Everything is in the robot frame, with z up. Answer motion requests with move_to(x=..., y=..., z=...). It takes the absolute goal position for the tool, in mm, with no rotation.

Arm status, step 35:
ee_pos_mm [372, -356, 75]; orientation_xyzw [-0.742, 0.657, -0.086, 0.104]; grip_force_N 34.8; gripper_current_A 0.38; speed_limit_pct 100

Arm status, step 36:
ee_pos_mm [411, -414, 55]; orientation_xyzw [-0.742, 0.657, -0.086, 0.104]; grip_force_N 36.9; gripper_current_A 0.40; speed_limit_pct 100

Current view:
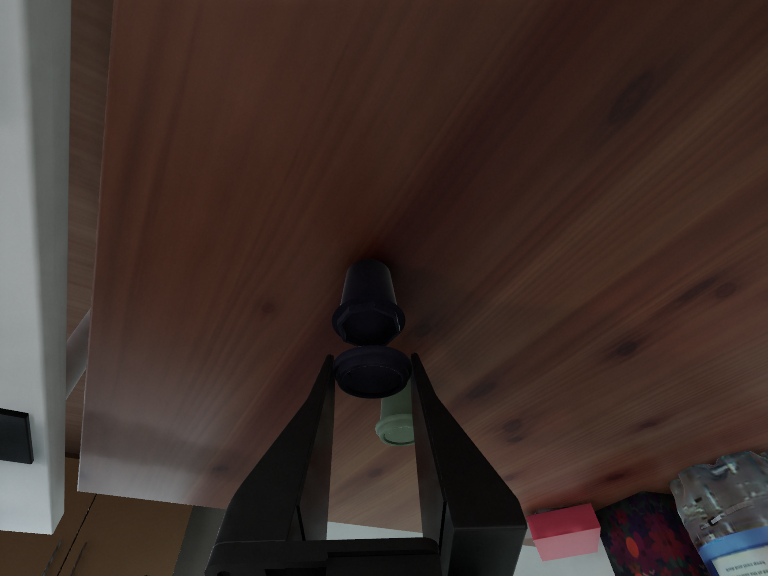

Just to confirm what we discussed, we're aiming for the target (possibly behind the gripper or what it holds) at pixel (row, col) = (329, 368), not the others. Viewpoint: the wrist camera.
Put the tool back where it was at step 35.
move_to(x=372, y=-356, z=75)
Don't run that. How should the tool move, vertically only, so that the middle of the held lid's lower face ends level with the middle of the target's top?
move_to(x=411, y=-414, z=37)
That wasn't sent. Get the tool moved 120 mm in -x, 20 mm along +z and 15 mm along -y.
move_to(x=291, y=-429, z=75)
